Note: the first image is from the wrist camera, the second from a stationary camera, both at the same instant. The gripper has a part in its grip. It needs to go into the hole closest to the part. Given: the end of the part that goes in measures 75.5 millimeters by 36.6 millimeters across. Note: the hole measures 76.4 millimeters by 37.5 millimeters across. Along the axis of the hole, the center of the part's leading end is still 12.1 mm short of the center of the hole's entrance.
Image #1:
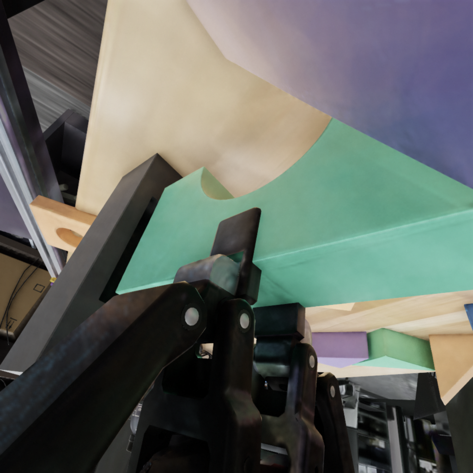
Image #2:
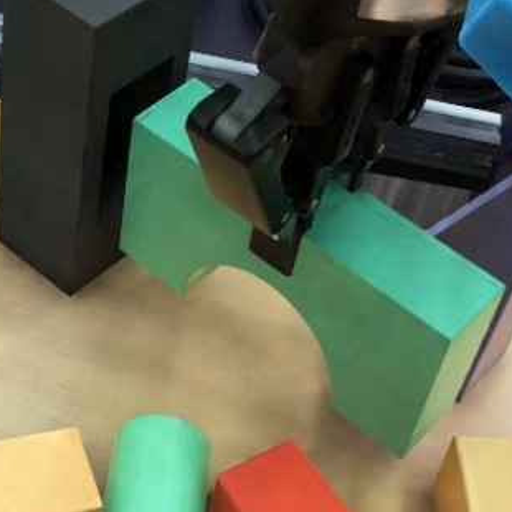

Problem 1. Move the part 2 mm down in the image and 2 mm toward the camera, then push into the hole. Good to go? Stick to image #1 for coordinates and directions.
Yes. It's already straight, so go ahead.
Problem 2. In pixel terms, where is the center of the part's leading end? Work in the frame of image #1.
(166, 249)
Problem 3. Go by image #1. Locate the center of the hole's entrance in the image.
(153, 257)
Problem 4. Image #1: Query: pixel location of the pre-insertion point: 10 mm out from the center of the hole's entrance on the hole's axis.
(163, 253)
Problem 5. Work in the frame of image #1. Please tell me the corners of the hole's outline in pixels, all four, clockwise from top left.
(152, 196), (190, 228), (154, 327), (98, 299)
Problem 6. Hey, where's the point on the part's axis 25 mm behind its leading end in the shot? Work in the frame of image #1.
(194, 240)
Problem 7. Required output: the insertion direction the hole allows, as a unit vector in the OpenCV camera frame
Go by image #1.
[-0.78, 0.25, 0.58]
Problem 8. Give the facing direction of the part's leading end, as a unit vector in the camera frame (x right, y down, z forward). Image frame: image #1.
[-0.78, 0.24, 0.58]
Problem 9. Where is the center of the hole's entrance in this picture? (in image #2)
(133, 145)
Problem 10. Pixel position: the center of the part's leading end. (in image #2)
(154, 165)
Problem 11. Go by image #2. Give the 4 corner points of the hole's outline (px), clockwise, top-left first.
(110, 94), (174, 55), (153, 189), (95, 230)
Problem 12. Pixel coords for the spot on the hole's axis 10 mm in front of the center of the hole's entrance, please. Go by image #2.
(151, 158)
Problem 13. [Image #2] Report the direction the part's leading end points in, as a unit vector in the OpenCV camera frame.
[-0.74, -0.55, 0.38]
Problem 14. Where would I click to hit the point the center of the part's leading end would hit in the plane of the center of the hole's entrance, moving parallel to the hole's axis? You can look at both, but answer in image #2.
(133, 150)
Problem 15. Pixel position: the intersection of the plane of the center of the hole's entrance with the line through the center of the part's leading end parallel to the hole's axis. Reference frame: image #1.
(154, 253)
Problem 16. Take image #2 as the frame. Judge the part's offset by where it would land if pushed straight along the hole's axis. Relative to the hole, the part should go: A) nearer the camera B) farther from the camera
A
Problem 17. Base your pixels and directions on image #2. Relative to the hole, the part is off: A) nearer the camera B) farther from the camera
B
